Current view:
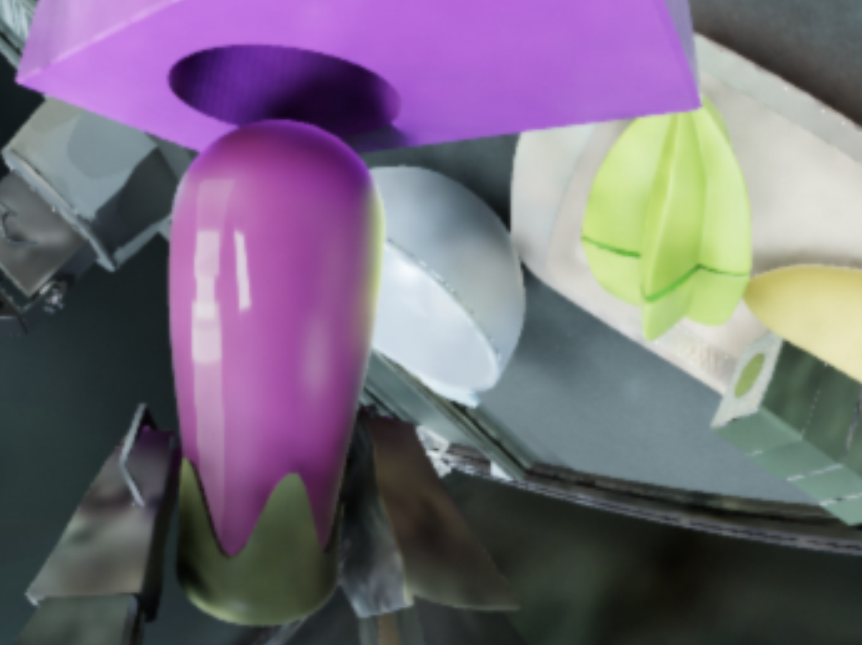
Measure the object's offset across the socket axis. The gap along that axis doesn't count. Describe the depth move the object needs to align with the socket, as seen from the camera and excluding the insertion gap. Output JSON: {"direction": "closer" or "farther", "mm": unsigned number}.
{"direction": "closer", "mm": 4.4}
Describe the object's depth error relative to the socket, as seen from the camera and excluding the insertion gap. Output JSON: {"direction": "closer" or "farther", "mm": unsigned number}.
{"direction": "farther", "mm": 4.4}
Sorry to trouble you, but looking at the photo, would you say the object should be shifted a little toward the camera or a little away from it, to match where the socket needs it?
toward
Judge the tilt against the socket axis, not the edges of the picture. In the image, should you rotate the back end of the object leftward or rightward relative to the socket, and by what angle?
Leftward, 3.9°
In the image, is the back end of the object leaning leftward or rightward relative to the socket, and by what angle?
Rightward, 3.9°
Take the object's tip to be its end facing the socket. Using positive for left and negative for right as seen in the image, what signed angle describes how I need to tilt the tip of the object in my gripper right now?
-3.9°
